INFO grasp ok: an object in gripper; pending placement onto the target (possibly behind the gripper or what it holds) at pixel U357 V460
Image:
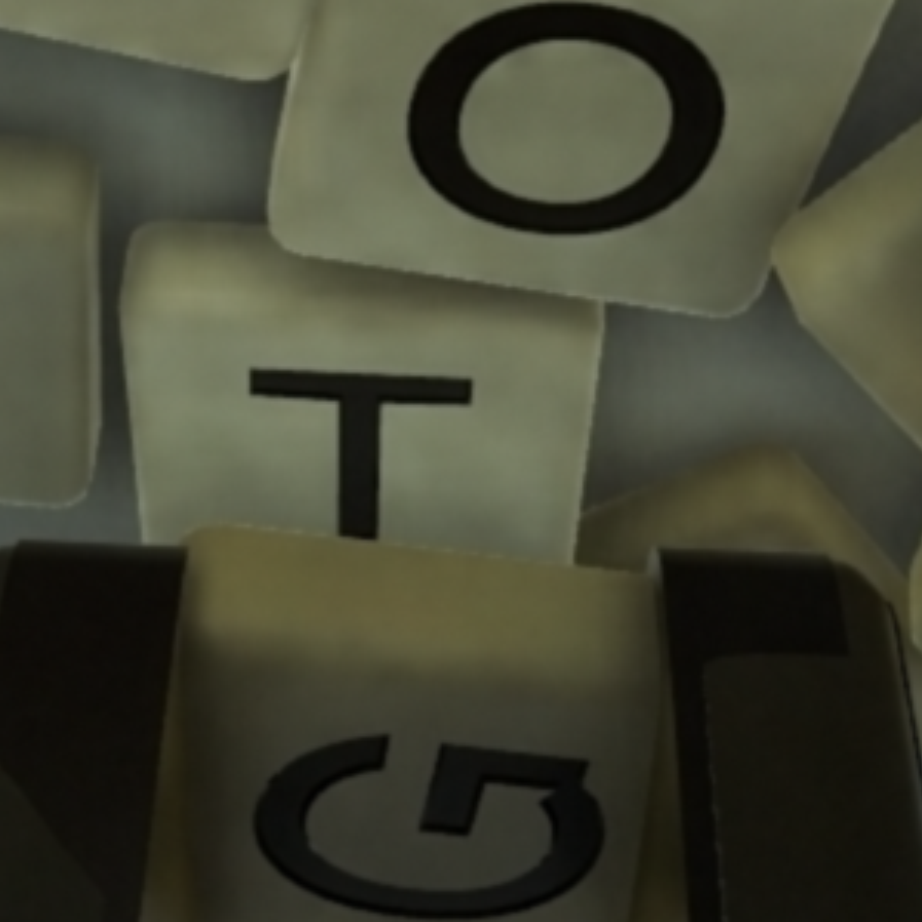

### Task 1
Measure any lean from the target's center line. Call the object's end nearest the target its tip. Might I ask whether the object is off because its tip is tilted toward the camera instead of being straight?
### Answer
No
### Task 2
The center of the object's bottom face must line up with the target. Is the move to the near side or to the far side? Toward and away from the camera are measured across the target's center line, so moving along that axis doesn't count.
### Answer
far side
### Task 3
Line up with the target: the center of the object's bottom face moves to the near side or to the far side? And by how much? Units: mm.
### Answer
6.1 mm to the far side
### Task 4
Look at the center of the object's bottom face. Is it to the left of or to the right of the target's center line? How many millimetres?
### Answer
3.1 mm right
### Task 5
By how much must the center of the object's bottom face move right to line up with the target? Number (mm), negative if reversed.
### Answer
-3.1
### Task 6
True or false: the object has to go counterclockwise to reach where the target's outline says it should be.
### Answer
True.
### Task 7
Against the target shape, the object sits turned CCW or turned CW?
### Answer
CW
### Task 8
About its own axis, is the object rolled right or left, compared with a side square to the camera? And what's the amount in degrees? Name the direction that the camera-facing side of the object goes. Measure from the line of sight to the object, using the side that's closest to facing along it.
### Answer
8 degrees right
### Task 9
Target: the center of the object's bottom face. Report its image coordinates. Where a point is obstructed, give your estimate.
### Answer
(426, 716)
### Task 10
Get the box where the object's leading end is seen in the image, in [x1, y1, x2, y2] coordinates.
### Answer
[135, 507, 760, 893]
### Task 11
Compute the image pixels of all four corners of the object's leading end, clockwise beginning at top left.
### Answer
(178, 507), (760, 578), (635, 893), (135, 836)
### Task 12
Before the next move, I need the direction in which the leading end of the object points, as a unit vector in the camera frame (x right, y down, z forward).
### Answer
[0.04, -0.67, 0.74]
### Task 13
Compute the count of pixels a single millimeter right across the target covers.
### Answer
24.5
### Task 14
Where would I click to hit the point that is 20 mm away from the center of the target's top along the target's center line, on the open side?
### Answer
(326, 918)
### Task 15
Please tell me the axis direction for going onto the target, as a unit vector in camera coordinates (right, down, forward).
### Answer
[0.05, -0.74, 0.67]
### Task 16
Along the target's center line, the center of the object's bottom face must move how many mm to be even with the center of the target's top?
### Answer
15.3 mm
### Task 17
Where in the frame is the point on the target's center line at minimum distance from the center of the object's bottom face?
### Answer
(334, 798)
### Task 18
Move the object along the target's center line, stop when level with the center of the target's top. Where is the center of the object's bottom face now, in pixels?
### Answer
(439, 371)
